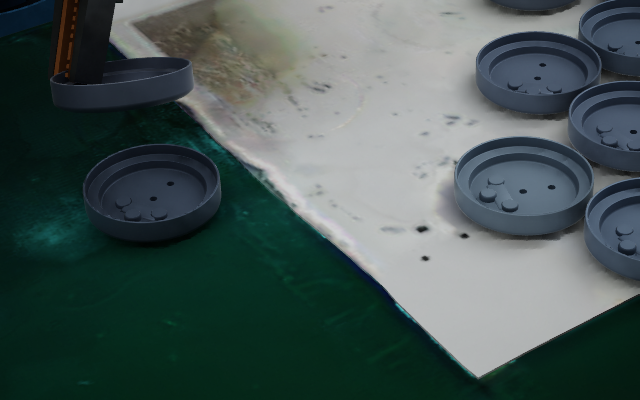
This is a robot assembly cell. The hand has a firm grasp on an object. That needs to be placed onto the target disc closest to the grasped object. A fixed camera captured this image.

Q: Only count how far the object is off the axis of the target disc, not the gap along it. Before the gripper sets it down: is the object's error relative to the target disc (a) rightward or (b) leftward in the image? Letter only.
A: b
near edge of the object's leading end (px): [126, 112]
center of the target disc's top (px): [151, 181]
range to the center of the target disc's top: 71.0 cm
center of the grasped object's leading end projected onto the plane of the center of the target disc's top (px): [135, 175]
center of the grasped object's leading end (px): [124, 99]
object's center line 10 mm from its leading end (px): [122, 77]

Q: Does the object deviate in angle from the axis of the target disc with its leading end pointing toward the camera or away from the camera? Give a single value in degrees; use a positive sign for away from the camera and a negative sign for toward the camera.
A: -21

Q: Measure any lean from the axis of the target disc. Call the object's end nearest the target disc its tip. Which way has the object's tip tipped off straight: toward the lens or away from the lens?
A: Toward the lens, by 21°.

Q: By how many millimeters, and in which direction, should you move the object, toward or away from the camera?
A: 7 mm toward the camera

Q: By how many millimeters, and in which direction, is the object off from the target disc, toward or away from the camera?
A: 7 mm away from the camera

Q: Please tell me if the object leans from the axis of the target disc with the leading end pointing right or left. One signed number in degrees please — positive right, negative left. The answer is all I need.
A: 0
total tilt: 21°
